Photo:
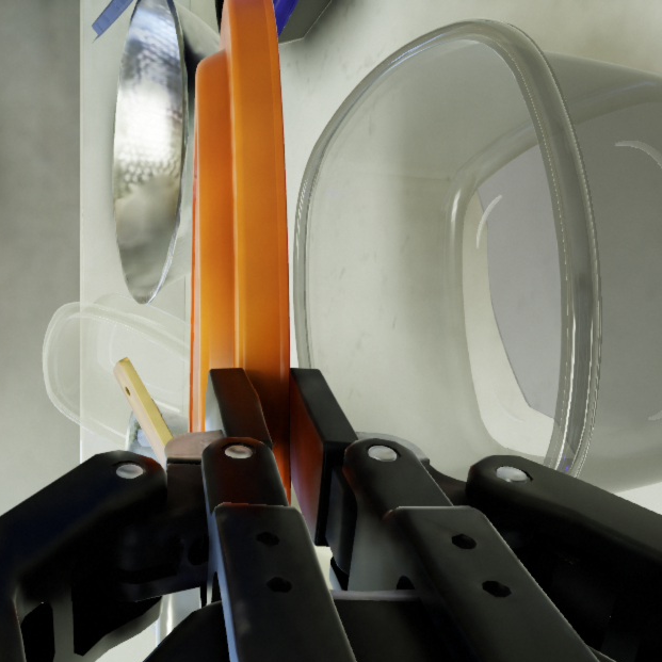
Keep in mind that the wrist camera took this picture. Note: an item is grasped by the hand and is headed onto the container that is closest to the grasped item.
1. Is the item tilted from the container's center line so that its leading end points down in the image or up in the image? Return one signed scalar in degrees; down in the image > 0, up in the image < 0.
0.5

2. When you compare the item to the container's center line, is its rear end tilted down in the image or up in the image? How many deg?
up, 0.5°

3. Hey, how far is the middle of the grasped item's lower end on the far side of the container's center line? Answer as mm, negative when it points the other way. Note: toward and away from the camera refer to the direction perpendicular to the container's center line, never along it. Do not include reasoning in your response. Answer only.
-15.6

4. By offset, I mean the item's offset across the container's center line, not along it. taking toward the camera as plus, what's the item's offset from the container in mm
+15.6 mm

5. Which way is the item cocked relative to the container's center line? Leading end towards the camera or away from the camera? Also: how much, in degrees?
towards, 15.8°

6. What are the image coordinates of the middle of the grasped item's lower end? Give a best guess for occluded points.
(252, 295)

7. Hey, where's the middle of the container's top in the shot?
(391, 294)

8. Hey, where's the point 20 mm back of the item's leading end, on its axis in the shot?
(191, 295)

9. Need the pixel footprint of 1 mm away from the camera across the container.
1.5

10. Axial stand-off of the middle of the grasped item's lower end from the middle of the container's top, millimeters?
59.6 mm

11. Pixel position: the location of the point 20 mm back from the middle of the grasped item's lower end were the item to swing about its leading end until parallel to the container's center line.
(194, 296)

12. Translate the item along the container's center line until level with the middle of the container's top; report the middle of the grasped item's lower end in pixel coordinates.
(416, 295)
